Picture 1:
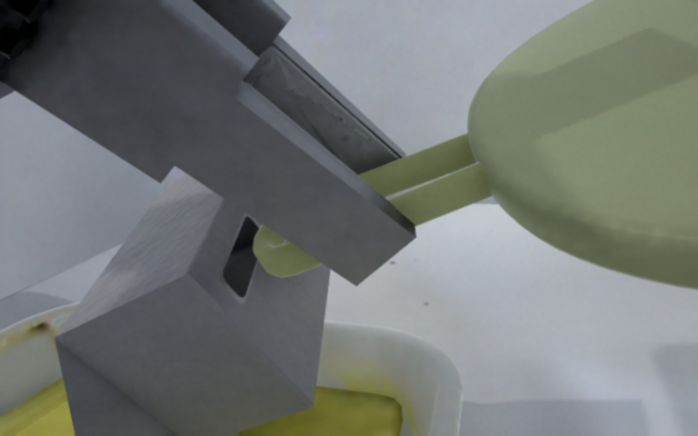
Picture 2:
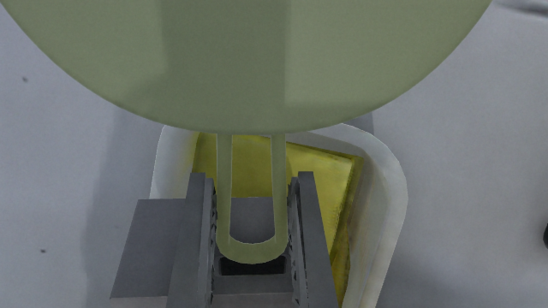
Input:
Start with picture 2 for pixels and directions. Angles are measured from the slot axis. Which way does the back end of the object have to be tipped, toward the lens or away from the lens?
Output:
Toward the lens
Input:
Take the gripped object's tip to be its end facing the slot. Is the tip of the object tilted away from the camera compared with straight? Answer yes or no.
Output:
no
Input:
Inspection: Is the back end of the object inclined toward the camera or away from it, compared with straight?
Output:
The back end is inclined 4.1° away from the camera.
